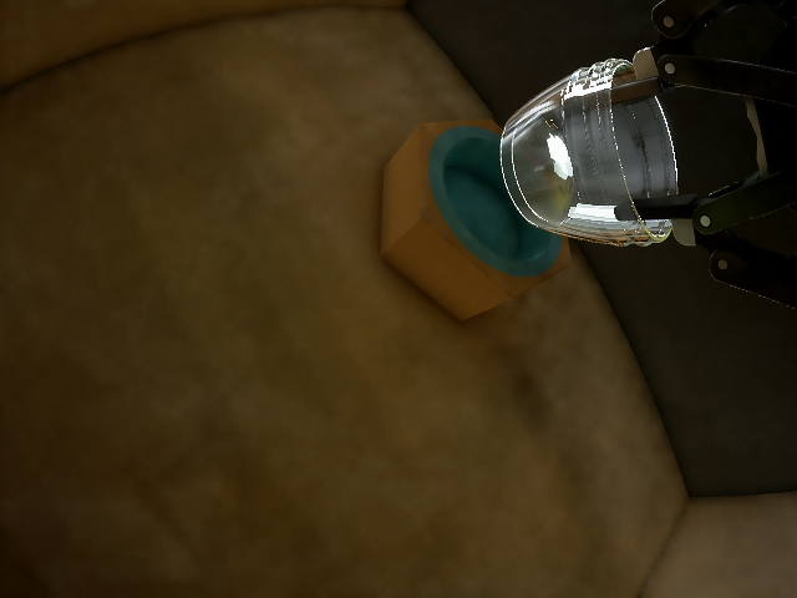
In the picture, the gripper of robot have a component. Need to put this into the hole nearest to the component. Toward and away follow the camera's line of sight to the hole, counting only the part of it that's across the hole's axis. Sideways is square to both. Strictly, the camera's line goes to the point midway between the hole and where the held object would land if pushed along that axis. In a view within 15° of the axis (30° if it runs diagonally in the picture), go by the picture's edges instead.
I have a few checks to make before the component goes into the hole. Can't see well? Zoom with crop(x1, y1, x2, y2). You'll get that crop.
crop(360, 0, 730, 370)
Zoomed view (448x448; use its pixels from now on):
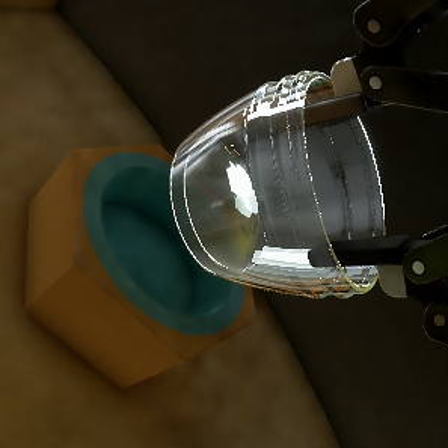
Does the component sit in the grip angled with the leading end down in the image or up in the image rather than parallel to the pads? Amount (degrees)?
Up, 0.8°
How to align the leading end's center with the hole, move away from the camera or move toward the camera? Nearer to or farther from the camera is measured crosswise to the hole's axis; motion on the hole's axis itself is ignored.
Toward
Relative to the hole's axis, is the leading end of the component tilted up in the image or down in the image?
Up
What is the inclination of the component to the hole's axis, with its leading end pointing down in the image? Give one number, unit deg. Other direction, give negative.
-20.2
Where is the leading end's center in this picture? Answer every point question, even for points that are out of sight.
(215, 204)
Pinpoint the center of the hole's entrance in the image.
(173, 236)
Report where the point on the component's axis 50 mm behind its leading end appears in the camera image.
(317, 186)
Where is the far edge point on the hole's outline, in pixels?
(209, 209)
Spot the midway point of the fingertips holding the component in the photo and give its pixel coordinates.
(297, 189)
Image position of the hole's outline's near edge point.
(125, 272)
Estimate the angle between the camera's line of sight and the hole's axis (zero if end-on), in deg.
52.2°
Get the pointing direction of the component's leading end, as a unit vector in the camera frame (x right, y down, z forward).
[-0.56, -0.06, 0.83]
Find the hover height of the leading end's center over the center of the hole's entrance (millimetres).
29.3 mm
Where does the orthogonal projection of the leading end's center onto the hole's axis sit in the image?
(214, 206)
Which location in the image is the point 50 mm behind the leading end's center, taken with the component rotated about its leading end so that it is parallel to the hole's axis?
(300, 142)
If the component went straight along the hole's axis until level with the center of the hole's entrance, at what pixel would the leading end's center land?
(174, 235)
